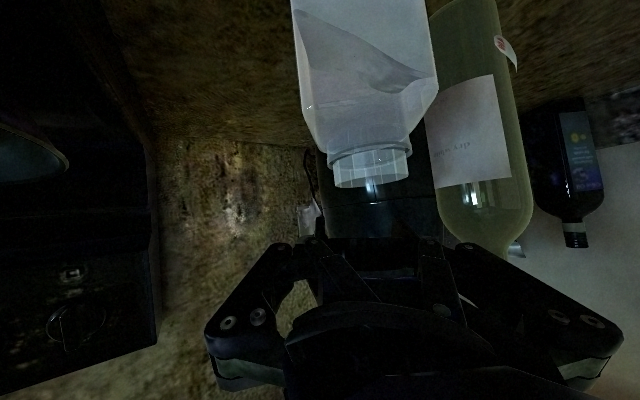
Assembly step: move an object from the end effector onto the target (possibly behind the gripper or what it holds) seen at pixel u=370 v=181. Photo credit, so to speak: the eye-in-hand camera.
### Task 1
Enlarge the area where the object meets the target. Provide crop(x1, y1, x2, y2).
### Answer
crop(280, 130, 450, 300)
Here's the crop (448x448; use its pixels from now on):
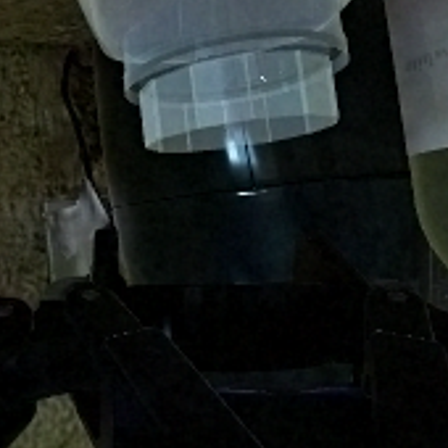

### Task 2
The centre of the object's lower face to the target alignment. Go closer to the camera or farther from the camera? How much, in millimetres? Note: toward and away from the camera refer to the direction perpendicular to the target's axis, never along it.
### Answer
Can't tell exactly from this view: somewhere between 19 mm closer and 2 mm farther. I'd look again from closer, or from another side.

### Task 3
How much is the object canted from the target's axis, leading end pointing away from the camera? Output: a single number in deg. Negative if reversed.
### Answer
8

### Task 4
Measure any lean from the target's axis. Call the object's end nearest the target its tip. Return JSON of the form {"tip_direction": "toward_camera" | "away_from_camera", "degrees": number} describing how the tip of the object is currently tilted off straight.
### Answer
{"tip_direction": "away_from_camera", "degrees": 8}

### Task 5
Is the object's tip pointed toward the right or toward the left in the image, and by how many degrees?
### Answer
Toward the right, 4°

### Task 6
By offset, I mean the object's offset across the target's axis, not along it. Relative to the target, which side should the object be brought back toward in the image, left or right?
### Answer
Right

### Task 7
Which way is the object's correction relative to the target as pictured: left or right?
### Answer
Right

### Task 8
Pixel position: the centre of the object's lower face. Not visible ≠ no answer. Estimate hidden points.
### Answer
(216, 285)

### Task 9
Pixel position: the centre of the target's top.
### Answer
(239, 135)

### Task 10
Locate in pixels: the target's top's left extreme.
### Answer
(146, 148)

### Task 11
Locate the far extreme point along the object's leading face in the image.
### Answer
(218, 286)

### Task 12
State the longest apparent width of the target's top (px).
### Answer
194

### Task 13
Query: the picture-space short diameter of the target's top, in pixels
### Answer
26

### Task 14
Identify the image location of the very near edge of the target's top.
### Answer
(241, 120)

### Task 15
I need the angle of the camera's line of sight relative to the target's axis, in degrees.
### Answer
82

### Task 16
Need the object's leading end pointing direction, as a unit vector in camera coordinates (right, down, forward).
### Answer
[-0.01, -0.98, 0.20]

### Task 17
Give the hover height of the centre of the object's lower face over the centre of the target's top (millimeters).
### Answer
39

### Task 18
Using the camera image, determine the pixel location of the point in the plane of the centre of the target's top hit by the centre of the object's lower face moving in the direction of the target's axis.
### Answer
(199, 146)
